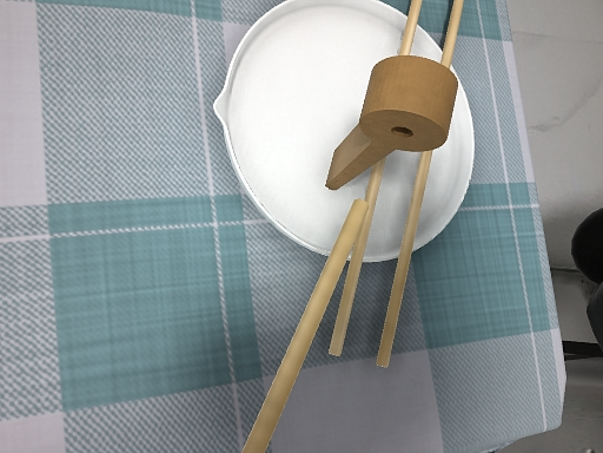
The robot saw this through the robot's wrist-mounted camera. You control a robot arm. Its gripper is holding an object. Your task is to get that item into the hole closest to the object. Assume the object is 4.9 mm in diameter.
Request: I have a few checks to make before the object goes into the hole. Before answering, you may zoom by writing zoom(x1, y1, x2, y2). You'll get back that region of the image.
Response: zoom(280, 70, 490, 280)
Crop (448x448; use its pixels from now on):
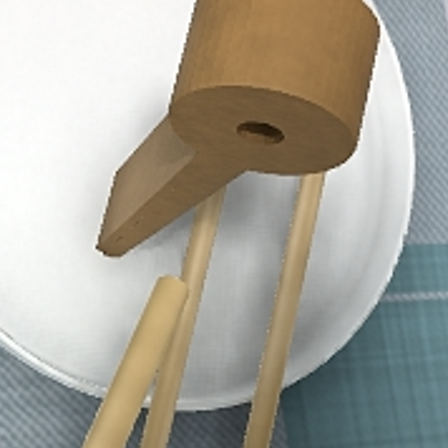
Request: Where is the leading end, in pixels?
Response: [174, 284]
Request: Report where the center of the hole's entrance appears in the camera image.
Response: [260, 133]
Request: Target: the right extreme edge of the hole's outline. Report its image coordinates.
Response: [284, 138]
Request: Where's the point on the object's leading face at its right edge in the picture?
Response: [191, 290]
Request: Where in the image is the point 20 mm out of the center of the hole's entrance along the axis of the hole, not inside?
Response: [230, 260]
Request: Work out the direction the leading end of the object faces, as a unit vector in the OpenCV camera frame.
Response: [0.39, -0.80, 0.45]
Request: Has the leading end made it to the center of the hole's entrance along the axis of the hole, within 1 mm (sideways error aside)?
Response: no
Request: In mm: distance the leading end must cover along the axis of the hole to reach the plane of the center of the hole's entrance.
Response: 26 mm
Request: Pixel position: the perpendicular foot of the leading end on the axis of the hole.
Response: [221, 301]
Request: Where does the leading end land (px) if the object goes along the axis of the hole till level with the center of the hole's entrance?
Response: [215, 115]
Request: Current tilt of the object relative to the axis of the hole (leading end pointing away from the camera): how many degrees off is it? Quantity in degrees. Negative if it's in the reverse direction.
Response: 14.0
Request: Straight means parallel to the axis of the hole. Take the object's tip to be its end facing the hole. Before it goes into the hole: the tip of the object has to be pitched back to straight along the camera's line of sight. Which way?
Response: Toward the lens
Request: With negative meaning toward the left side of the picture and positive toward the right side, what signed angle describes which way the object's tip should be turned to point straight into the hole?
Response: -8.1°
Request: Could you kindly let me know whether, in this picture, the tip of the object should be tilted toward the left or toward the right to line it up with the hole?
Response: The tip should be tilted toward the left.
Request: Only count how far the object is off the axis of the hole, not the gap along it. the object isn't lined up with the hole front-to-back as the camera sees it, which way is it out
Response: forward, toward the camera
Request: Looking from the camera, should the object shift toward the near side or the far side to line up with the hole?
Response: Far side
